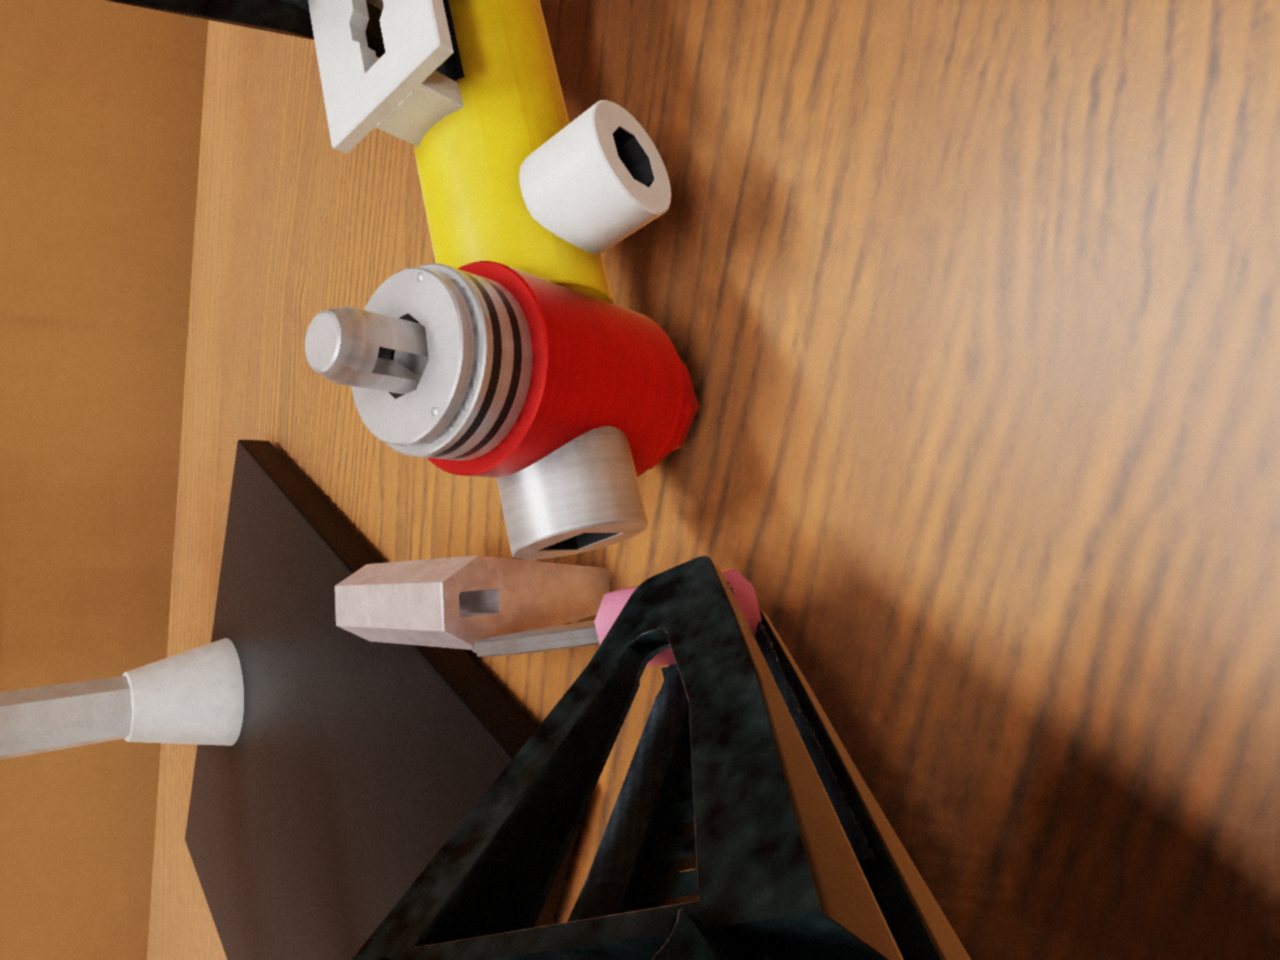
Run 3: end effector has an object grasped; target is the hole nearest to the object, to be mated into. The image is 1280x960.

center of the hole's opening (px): (479, 602)
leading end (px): (473, 648)
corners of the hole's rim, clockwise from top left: (458, 592), (498, 588), (499, 613), (459, 617)
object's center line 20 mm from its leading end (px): (544, 639)
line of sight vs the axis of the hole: 31°
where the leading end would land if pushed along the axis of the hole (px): (472, 648)
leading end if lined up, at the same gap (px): (480, 602)
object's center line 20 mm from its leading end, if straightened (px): (534, 653)

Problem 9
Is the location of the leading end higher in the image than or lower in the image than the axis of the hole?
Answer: lower

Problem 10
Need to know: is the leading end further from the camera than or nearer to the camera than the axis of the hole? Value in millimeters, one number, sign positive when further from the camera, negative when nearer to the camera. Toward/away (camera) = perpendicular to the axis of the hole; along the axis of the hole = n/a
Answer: -1

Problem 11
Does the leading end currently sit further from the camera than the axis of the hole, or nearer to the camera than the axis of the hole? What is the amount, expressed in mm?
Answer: 1 mm nearer

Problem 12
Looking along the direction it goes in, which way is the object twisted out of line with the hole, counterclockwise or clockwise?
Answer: It's twisted 8° counterclockwise out of line.

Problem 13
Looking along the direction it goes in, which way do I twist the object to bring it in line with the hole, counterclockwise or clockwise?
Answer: Twist it 8° clockwise.

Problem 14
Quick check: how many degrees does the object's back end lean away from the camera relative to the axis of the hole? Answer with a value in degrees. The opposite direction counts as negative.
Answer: 6

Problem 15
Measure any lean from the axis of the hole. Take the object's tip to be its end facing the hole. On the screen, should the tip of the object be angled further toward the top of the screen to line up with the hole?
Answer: Yes

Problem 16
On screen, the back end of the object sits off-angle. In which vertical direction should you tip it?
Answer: Down
